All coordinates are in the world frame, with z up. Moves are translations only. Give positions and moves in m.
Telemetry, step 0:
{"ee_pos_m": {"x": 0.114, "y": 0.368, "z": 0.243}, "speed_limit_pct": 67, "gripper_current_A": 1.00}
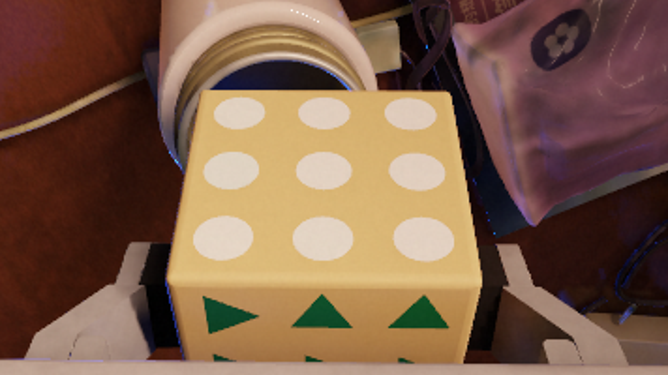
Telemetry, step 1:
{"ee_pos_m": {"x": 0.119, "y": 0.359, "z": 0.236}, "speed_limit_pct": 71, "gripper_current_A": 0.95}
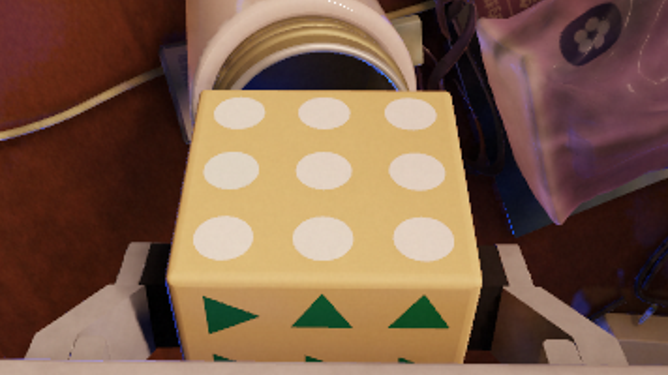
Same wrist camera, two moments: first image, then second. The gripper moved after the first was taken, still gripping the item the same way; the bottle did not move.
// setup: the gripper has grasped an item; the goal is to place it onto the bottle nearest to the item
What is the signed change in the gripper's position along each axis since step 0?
{"x": 0.005, "y": -0.009, "z": -0.007}

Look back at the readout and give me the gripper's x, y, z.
{"x": 0.119, "y": 0.359, "z": 0.236}
